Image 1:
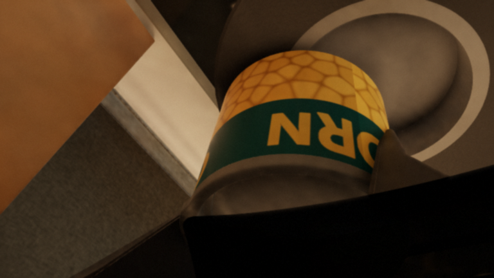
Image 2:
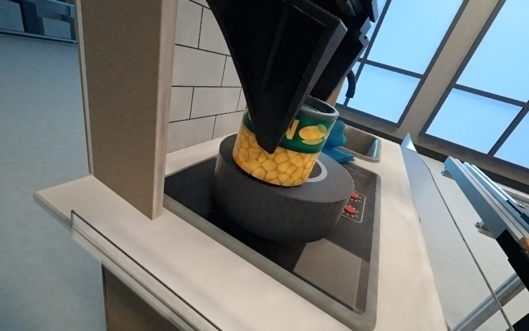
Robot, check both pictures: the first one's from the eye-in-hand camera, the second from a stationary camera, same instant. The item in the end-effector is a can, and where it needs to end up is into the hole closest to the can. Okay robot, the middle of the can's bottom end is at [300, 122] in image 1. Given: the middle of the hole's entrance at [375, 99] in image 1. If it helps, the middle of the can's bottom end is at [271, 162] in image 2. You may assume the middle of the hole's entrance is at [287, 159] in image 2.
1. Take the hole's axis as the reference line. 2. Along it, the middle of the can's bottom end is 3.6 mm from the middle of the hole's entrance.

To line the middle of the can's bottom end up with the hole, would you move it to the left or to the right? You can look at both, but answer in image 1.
right

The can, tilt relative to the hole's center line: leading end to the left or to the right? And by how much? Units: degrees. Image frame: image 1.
1° left

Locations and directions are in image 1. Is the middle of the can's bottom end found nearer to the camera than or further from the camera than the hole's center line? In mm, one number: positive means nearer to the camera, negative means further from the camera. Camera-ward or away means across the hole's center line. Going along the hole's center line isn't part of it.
-6.3

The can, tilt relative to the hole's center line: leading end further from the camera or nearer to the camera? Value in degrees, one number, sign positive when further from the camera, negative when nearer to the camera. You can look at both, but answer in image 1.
-3

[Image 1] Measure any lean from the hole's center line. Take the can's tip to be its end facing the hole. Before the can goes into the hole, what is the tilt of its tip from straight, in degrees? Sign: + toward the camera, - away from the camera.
+3°
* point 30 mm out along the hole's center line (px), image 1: [386, 148]
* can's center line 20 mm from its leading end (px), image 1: [298, 156]
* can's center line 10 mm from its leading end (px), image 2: [274, 152]
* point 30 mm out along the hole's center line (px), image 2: [298, 129]
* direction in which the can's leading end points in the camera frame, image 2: [-0.30, 0.84, 0.46]
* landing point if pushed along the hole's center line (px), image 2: [269, 166]
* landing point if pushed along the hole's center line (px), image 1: [300, 117]
